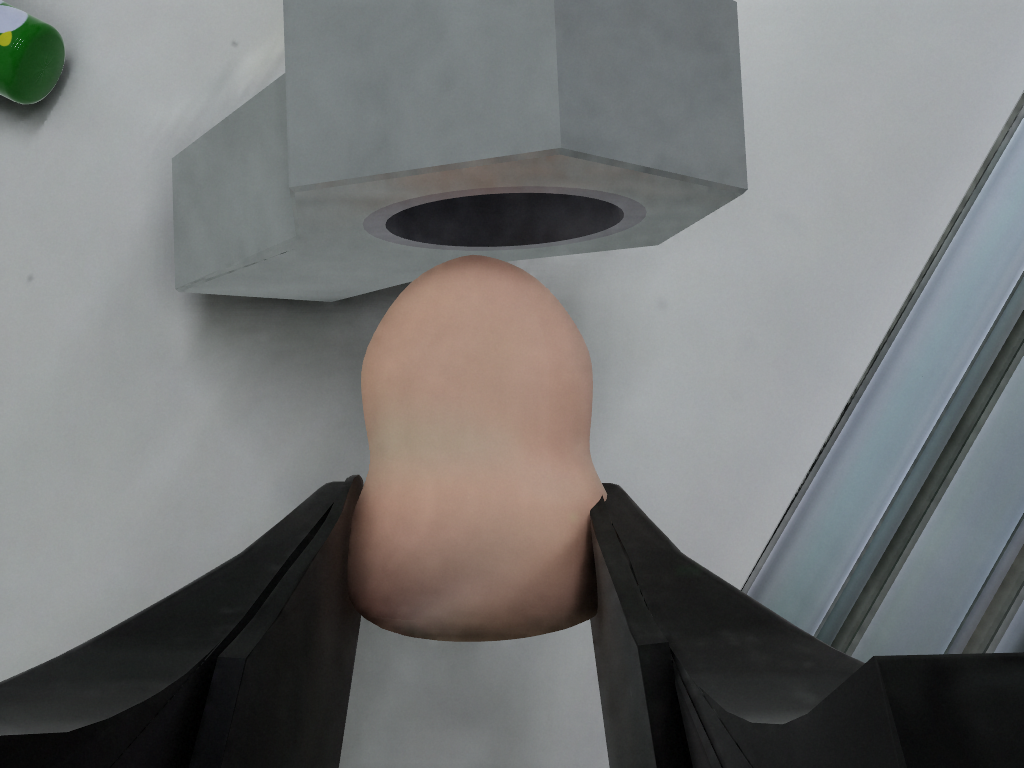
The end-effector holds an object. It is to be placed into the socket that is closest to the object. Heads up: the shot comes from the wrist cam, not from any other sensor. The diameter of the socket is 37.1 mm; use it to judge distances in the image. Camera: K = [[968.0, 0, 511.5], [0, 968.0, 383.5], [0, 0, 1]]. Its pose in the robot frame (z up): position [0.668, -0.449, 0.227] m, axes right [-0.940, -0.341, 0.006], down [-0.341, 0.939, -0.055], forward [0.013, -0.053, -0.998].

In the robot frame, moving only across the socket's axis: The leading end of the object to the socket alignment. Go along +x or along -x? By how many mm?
5 mm -x
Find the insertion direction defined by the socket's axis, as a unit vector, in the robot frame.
[0.38, -0.92, 0.00]
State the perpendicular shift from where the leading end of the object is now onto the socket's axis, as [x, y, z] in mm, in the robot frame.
[-4.8, -2.0, -6.8]
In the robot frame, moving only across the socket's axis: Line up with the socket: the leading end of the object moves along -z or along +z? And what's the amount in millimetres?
7 mm -z
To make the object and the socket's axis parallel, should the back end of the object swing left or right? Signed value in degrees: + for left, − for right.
0
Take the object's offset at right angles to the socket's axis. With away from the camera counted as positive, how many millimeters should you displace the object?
7 mm
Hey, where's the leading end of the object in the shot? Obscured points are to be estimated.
x=471, y=254
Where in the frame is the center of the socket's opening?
x=504, y=223
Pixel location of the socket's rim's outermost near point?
x=505, y=193
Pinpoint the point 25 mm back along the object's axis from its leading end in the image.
x=479, y=422
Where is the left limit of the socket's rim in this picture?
x=385, y=227
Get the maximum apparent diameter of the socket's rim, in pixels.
238
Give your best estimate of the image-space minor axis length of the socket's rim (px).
53
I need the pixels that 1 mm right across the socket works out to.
6.4
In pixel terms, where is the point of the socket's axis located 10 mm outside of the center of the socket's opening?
x=507, y=286
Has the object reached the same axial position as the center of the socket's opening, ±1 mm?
No
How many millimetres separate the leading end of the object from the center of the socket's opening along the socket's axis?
6 mm
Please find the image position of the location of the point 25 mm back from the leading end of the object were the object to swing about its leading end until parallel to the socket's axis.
x=479, y=422
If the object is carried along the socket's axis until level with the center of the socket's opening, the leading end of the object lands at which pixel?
x=470, y=214
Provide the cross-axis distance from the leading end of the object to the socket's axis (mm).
9
